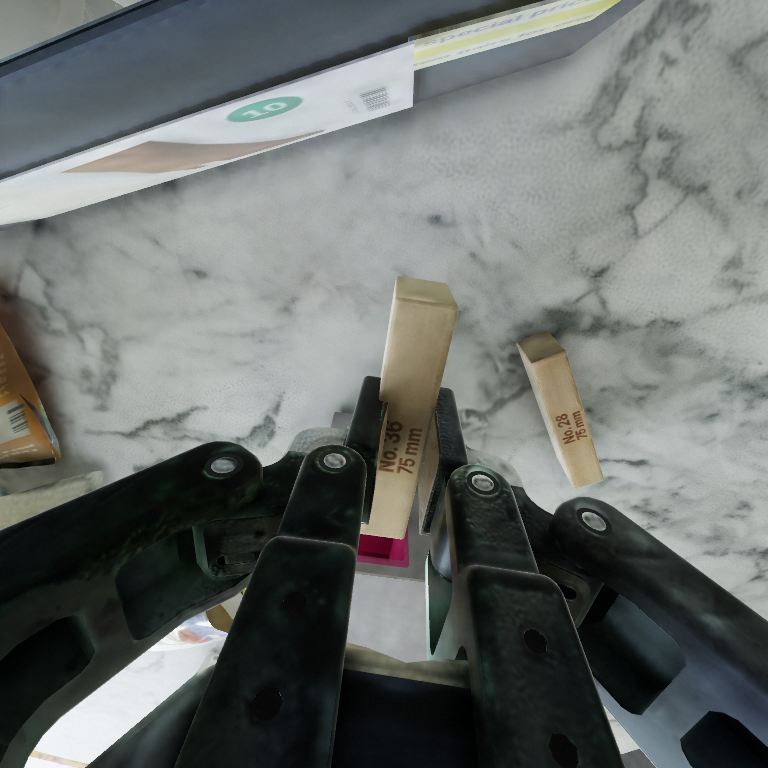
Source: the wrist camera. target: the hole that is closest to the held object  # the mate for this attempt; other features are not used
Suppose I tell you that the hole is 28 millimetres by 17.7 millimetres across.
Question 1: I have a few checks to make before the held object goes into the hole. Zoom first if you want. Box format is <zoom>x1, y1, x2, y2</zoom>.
<zoom>160, 230, 630, 700</zoom>
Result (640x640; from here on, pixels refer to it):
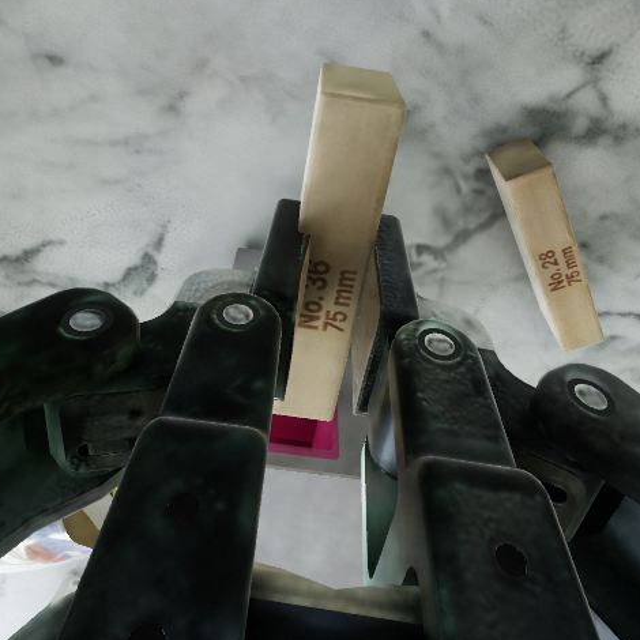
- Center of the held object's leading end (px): (302, 378)
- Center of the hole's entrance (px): (299, 400)
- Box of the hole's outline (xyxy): [262, 358, 333, 450]
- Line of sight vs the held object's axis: 45°
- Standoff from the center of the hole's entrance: 14 mm
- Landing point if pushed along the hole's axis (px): (294, 416)
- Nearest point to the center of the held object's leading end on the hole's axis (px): (307, 364)
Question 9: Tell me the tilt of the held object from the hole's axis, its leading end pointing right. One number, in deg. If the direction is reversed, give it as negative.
1
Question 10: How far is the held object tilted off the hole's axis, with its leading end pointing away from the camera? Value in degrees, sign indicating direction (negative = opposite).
-1
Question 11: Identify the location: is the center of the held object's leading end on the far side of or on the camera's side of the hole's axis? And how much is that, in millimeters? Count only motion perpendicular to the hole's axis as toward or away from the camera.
Camera's side, 5 mm
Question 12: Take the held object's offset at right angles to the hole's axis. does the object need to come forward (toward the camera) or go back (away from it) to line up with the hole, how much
back, 5 mm
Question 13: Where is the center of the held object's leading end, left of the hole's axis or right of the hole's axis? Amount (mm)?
0 mm
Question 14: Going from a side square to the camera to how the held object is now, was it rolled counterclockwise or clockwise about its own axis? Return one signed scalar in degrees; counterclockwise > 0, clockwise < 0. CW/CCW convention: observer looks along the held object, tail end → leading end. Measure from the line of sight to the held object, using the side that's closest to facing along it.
6
